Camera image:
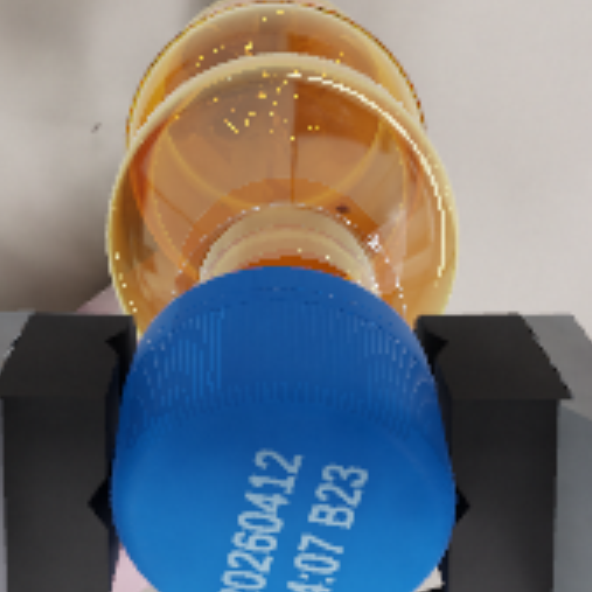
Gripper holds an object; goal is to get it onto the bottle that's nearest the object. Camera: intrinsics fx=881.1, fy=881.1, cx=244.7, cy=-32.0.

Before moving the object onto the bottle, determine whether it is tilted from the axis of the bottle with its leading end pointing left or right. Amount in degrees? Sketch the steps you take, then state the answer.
Leading end at [279, 387]
10 mm back along its center line: [280, 480]
If it were straight, that would be at [282, 455]
The difference has a component of 3.0 px left
At about 12.12 px/mm, that's 3.0 / 12.12 = 0.2 mm
Its rear end leans asin(0.2 / 10) = 1° that way, so its leading end points right
=> Right, 1°

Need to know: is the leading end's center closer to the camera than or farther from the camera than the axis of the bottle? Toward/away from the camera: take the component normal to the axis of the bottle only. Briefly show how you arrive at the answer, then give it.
Leading end at [279, 387], bottle at [288, 331]
Gap along the axis ≈ 32.0 mm
Pushed straight on, it lands at [273, 247]
Its miss has a component of 84.3 px closer to the camera
Scale that way ≈ 7.39 px/mm
Offset = 84.3 / 7.39 = 11.4 mm
=> Closer

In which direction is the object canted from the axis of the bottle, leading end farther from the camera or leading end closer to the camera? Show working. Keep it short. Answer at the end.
If it were straight, the object would be seen about 31° from end-on
It's seen about 44° from end-on
Its rear end leans 44 - 31 = 13° farther from the camera, so its leading end points closer to the camera
=> Closer
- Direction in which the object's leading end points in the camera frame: [0.02, -0.32, 0.95]
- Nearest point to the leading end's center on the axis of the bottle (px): [300, 501]
